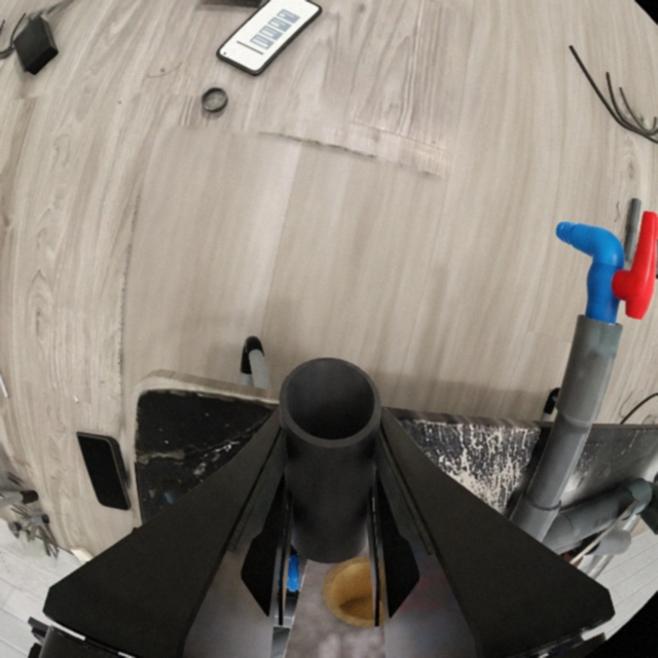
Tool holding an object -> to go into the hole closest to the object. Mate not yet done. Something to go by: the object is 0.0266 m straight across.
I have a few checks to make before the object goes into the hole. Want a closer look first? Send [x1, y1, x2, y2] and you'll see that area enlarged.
[100, 290, 450, 640]
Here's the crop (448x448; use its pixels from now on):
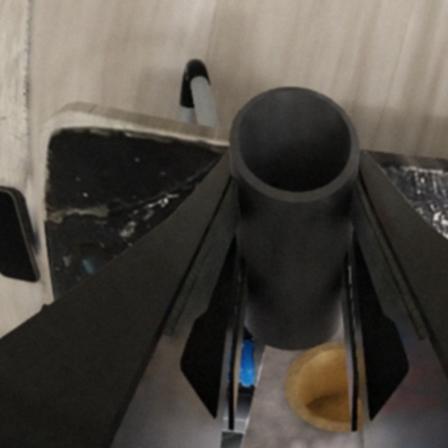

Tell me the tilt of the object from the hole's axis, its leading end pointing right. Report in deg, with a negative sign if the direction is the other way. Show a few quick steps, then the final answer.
Leading end at (292, 313)
50 mm back along its center line: (294, 151)
If it were straight, that would be at (291, 151)
The difference has a component of 3.3 px right
At about 4.82 px/mm, that's 3.3 / 4.82 = 0.7 mm
Its rear end leans asin(0.7 / 50) = 1° that way, so its leading end points left
Answer: -1

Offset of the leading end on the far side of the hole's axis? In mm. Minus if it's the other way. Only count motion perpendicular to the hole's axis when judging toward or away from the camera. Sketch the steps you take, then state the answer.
Leading end at (292, 313), hole at (343, 383)
Gap along the axis ≈ 32.4 mm
Pushed straight in, it lands at (293, 375)
Its miss has a component of 6.2 px to the far side
Scale that way ≈ 2.5 px/mm
Offset = 6.2 / 2.5 = 2.5 mm
Answer: 2.5

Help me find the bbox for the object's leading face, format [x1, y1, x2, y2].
[242, 279, 343, 351]

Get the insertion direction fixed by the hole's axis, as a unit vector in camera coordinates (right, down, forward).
[0.01, 0.97, 0.24]

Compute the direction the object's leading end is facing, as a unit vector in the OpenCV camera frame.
[-0.01, 0.97, 0.24]

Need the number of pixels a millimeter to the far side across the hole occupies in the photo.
2.5

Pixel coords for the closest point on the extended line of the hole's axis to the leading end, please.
(352, 321)

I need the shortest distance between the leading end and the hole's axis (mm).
15.8 mm
